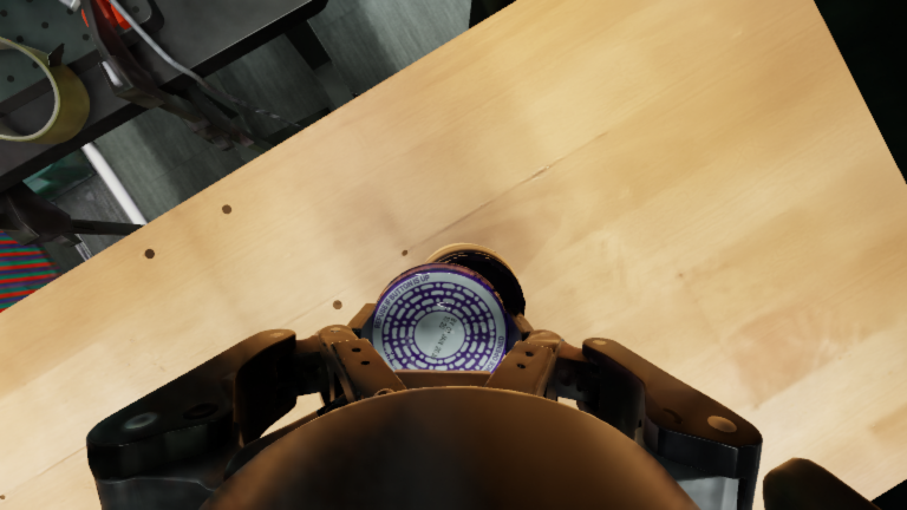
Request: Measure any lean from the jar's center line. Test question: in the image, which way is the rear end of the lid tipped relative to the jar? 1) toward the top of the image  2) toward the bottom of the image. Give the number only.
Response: 2
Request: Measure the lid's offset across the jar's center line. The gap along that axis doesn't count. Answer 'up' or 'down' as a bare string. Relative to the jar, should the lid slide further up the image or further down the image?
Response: up
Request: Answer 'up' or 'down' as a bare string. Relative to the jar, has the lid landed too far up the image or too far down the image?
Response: down
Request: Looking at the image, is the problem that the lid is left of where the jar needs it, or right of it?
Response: It's left of it.
